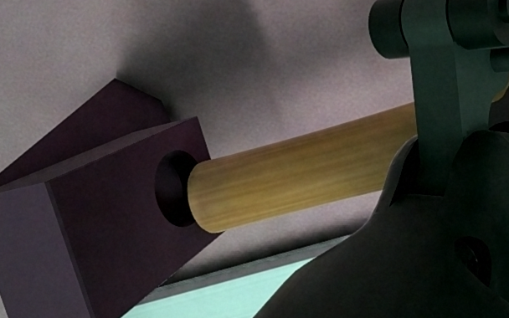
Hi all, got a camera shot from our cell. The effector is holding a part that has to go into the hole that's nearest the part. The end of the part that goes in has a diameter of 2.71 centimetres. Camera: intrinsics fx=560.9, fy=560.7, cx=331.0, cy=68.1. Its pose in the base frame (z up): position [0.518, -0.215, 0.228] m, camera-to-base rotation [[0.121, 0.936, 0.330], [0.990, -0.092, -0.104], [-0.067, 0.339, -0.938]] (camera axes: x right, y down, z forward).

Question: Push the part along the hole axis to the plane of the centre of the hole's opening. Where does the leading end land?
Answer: (197, 199)

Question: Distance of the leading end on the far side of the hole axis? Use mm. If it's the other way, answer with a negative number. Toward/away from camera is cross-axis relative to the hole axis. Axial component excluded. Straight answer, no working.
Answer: +8.0

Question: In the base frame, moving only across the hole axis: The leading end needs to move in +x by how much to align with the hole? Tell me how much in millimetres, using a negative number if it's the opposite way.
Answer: -8.1

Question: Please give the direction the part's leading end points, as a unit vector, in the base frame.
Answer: [0.26, -0.96, -0.10]

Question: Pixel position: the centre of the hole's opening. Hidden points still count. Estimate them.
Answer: (181, 187)

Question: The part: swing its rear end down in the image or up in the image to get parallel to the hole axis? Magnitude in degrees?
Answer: 3.9° down

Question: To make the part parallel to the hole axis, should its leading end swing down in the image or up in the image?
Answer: up

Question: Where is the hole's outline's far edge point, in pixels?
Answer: (205, 183)

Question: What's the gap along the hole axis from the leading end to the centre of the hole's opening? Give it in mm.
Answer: 4.3 mm

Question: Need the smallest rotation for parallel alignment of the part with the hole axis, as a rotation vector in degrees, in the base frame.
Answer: [7, 2, 0]

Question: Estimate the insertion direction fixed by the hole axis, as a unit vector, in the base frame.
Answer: [0.24, -0.94, -0.22]

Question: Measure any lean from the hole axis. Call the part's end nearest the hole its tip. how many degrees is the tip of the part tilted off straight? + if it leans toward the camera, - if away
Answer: +6.0°

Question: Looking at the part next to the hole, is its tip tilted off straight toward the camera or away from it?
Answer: Its tip is tilted off toward the camera.

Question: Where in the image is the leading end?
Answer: (206, 197)

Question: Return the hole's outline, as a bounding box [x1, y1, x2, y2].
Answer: [154, 150, 205, 227]

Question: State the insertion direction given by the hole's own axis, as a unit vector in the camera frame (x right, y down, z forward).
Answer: [-0.89, 0.24, 0.39]

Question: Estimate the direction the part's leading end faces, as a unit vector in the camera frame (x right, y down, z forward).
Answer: [-0.91, 0.29, 0.28]

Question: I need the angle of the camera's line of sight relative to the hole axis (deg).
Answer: 50.2
